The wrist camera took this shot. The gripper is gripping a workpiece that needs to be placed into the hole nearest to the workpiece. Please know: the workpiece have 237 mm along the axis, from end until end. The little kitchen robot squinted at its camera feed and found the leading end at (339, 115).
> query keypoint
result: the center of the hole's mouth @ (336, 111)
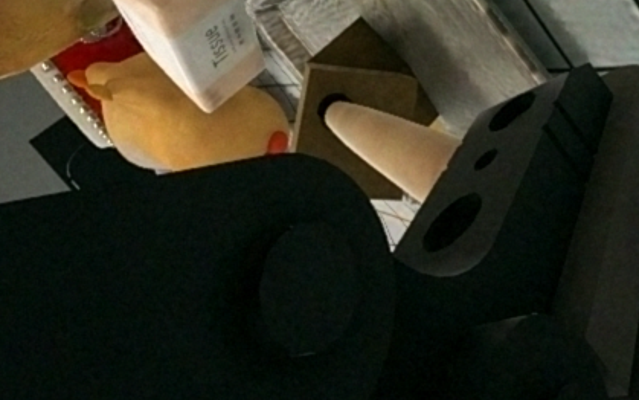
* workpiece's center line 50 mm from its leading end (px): (362, 128)
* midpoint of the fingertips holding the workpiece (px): (624, 202)
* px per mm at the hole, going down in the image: 2.5
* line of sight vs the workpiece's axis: 10 degrees
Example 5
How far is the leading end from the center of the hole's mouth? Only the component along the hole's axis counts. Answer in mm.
Can't tell exactly from nearly end-on: probably 0 to 9 mm. A look from the side would help.
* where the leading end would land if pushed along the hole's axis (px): (338, 114)
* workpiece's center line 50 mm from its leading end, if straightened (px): (353, 136)
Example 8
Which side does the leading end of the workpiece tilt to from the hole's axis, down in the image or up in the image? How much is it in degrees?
down, 3 degrees
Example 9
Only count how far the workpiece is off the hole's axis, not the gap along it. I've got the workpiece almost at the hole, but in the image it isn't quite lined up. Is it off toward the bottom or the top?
bottom
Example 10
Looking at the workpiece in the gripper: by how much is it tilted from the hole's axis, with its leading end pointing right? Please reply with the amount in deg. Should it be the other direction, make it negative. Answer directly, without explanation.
-4
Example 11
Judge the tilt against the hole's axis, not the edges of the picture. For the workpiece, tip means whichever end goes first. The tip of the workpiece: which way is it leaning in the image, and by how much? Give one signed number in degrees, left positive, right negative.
4°
